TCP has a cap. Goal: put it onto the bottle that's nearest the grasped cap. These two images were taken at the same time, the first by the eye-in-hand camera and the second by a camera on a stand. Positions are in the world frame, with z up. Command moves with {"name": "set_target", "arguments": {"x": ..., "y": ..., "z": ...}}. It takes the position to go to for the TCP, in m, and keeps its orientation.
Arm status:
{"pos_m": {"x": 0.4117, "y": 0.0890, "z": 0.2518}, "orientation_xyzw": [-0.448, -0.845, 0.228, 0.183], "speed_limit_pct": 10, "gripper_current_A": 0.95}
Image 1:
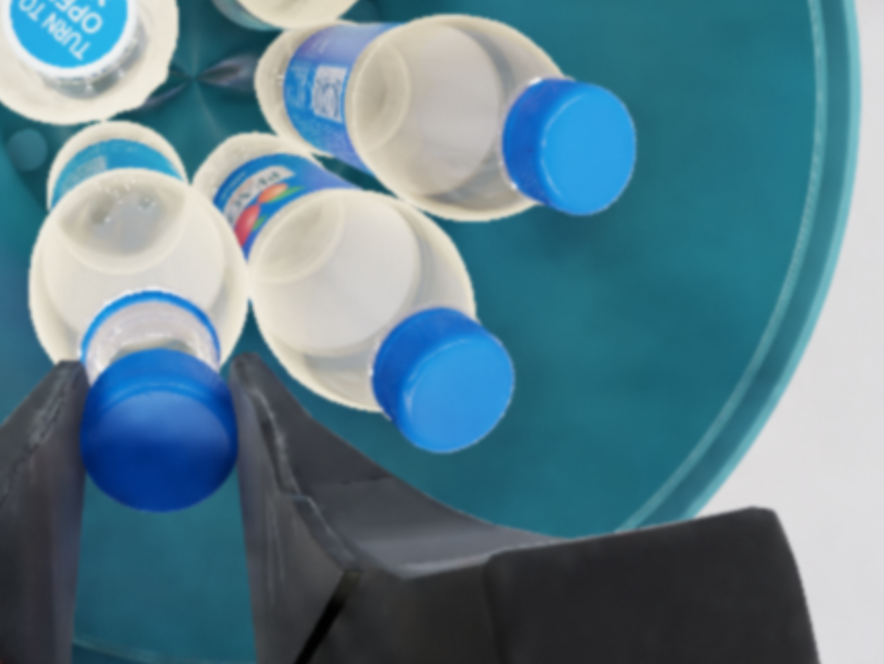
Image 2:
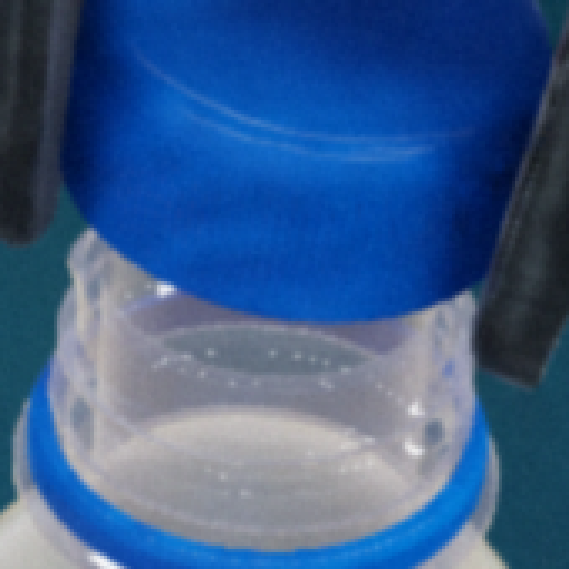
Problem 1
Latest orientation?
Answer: [-0.448, -0.845, 0.228, 0.183]
